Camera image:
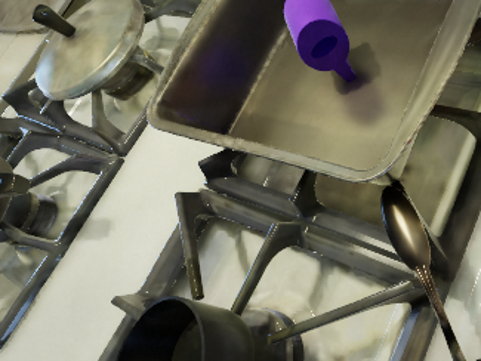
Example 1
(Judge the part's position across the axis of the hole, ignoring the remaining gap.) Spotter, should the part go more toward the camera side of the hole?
Yes
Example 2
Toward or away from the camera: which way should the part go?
Toward the camera
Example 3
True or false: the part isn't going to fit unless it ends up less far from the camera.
True
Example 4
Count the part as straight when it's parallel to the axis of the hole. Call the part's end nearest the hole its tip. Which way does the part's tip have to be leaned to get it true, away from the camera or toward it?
Away
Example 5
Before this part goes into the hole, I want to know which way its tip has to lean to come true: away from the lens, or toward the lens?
Away from the lens
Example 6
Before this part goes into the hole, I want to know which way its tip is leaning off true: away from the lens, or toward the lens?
Toward the lens
